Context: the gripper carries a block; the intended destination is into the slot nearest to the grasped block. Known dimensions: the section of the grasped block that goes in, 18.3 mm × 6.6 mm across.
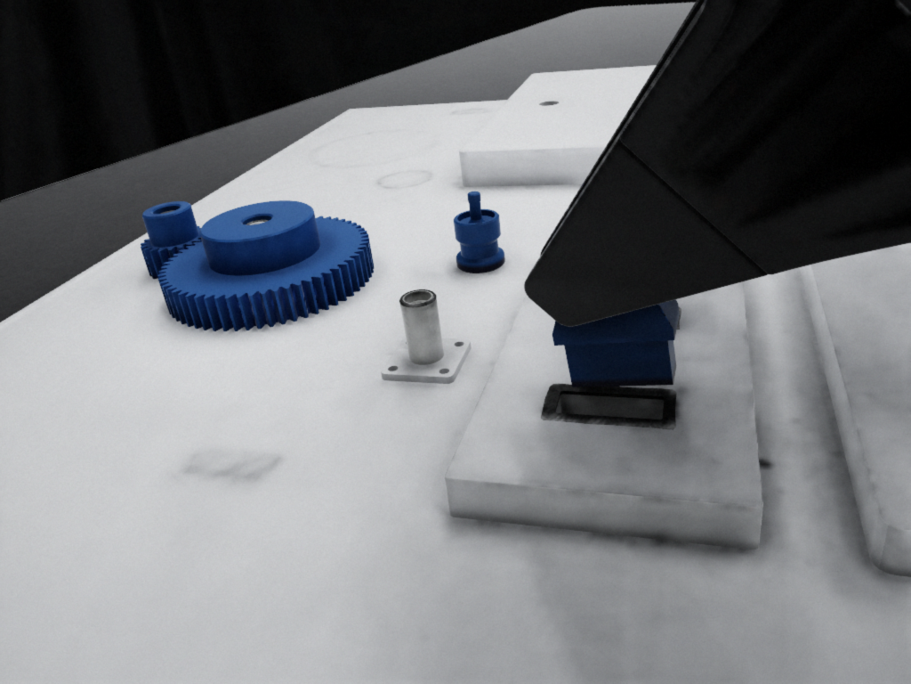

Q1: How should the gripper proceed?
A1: Tilt the block's top 7° to the right, pivoting on its leading end. Roll it 3° anticlockwise, as seen from its top. Move the block 0.27 cm to the left and 0.32 cm toward the viewer. Then slide it straight in.

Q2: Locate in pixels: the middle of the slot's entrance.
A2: (609, 404)

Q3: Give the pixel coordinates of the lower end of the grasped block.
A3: (623, 376)

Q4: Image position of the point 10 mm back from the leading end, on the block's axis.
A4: (616, 329)

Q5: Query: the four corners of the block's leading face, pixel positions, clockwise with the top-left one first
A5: (578, 368), (676, 365), (673, 384), (572, 387)

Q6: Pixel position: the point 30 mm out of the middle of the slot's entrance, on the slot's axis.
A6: (606, 254)

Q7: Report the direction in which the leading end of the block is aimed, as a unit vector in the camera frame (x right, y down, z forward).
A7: [0.23, 0.87, 0.44]

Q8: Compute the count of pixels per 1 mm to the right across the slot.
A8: 5.5

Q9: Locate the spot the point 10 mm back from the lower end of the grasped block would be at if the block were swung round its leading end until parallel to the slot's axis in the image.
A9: (623, 329)

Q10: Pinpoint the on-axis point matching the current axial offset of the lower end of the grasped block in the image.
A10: (609, 385)

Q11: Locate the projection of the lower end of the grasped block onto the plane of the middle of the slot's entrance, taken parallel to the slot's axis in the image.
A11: (624, 394)
